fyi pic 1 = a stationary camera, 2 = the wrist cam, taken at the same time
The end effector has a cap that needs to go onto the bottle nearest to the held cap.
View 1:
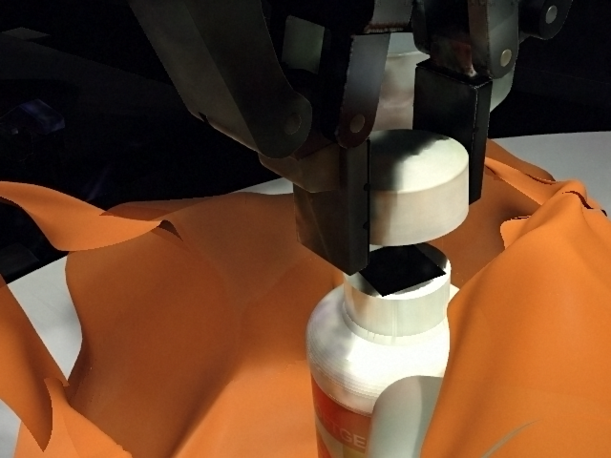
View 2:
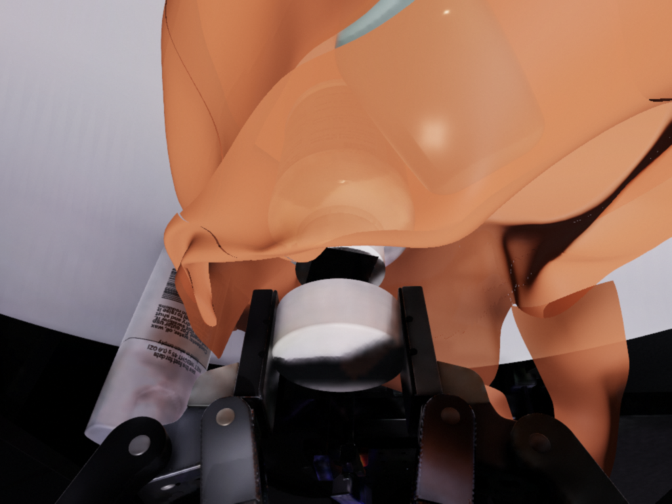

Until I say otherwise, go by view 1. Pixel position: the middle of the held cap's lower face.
(395, 208)

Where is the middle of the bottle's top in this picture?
(396, 266)

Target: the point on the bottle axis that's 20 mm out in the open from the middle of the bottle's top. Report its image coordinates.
(396, 206)

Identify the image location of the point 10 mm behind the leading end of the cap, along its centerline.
(393, 175)

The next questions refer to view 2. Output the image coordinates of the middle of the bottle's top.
(340, 271)

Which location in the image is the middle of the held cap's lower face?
(339, 318)

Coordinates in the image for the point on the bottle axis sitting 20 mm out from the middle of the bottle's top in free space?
(339, 319)

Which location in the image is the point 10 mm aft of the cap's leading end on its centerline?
(338, 346)

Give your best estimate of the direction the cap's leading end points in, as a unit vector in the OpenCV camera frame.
[0.02, -0.74, 0.67]

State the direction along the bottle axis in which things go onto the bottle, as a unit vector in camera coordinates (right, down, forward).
[0.02, -0.70, 0.71]

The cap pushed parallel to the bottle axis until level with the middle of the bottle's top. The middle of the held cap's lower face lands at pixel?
(340, 272)

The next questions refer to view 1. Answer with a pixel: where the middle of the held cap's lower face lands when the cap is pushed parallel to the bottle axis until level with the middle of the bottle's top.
(395, 266)

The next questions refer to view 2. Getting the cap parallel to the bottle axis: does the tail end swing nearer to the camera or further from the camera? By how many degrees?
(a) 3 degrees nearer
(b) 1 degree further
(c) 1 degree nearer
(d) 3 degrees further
a

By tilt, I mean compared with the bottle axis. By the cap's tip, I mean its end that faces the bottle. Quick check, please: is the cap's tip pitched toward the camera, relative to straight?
Yes

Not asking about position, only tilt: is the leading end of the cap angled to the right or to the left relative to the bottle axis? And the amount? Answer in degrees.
0 degrees
